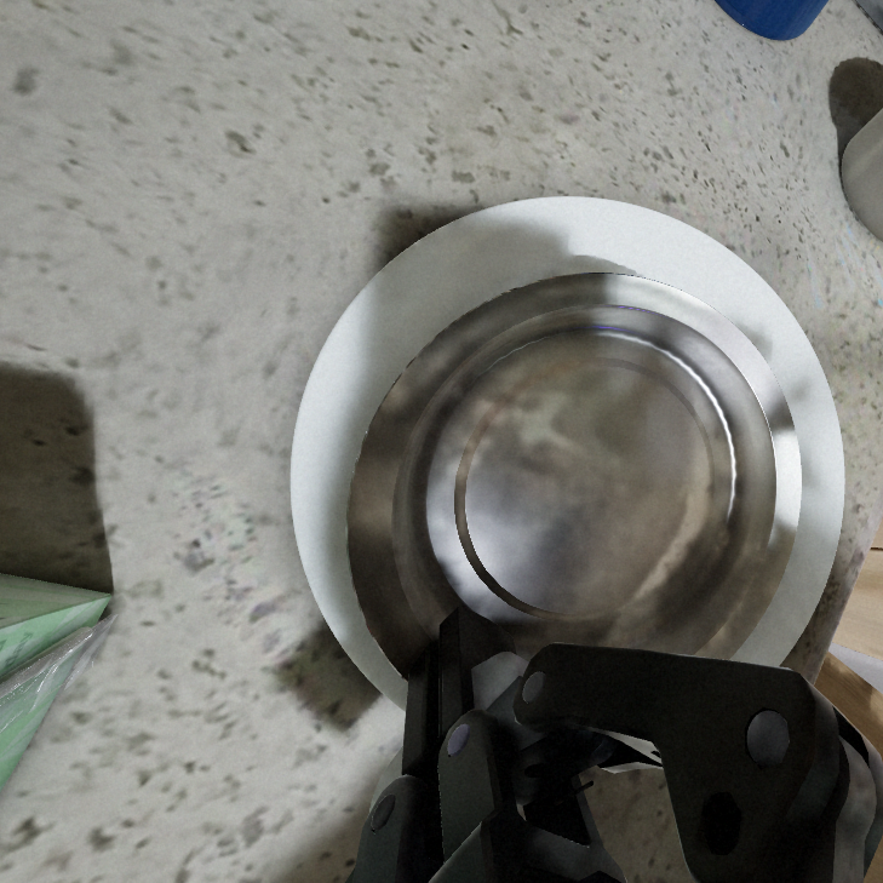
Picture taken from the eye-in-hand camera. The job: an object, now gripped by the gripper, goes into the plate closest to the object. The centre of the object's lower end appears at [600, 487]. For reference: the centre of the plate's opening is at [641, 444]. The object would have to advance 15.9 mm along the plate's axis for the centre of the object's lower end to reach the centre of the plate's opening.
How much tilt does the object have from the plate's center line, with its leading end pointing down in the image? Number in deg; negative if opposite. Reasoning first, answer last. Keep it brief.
Leading end at [600, 487]
20 mm back along its center line: [620, 498]
If it were straight, that would be at [617, 485]
The difference has a component of 13.4 px down in the image
At about 3.22 px/mm, that's 13.4 / 3.22 = 4.2 mm
Its back end leans asin(4.2 / 20) = 12° that way, so its leading end points up in the image
Answer: -12
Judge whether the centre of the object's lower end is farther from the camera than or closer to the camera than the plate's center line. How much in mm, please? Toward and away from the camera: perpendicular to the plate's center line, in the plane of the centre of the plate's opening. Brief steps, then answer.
Leading end at [600, 487], plate at [641, 444]
Gap along the axis ≈ 15.9 mm
Pushed straight in, it lands at [589, 489]
Its miss has a component of 60.5 px closer to the camera
Scale that way ≈ 2.44 px/mm
Offset = 60.5 / 2.44 = 24.8 mm
Answer: 24.8 mm closer
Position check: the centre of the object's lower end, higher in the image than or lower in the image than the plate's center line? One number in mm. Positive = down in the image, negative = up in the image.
11.7
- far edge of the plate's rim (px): [826, 399]
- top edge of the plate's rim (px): [582, 213]
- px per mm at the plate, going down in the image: 2.5
